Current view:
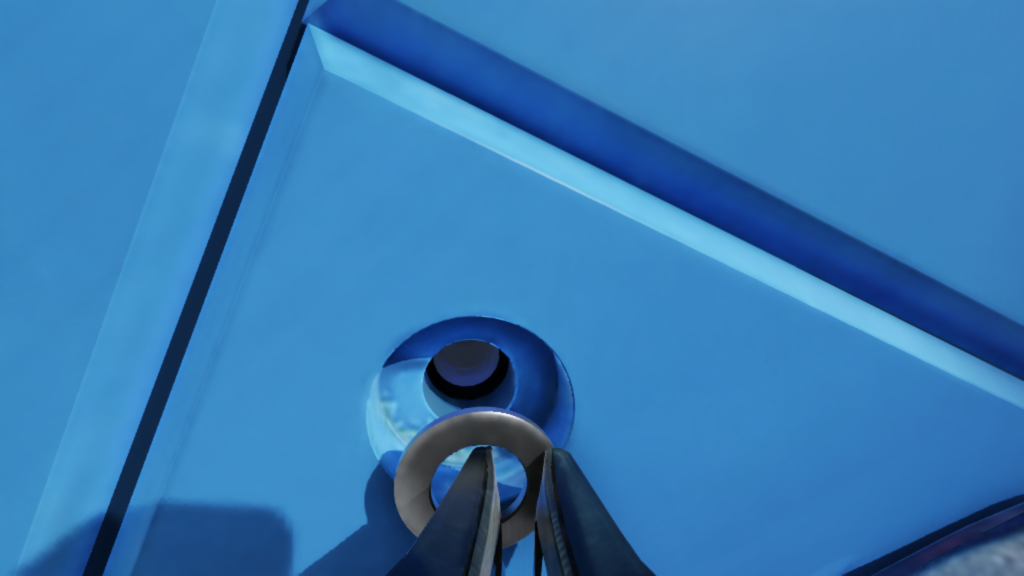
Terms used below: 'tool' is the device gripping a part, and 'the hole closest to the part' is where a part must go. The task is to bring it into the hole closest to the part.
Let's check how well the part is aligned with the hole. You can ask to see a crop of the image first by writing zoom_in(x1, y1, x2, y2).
zoom_in(250, 126, 700, 576)
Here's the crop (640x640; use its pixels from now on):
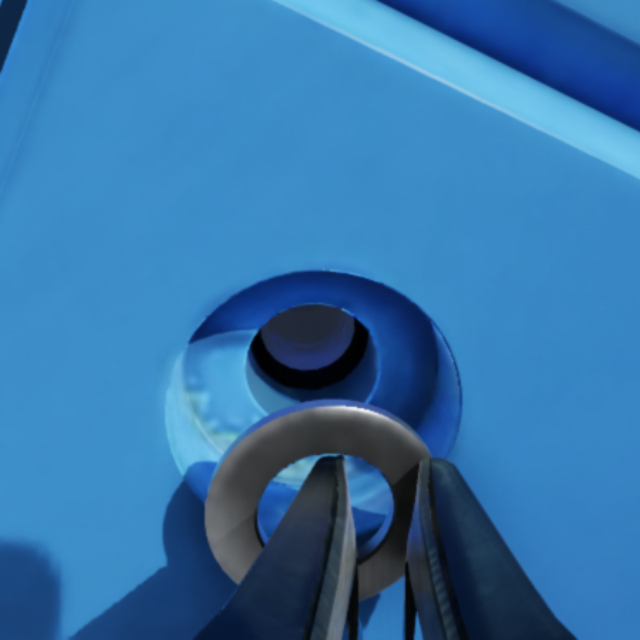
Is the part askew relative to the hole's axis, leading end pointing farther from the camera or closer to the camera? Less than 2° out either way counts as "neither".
Closer
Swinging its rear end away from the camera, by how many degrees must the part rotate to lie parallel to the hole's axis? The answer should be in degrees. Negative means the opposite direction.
-4.4
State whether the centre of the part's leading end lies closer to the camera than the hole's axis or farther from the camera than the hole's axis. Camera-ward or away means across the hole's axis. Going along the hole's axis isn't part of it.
Farther
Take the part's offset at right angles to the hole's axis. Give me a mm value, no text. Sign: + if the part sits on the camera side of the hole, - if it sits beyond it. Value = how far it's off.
-9
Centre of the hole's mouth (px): (317, 411)
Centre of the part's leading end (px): (324, 501)
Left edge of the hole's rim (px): (167, 429)
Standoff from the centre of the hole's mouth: 8 mm
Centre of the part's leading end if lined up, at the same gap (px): (320, 440)
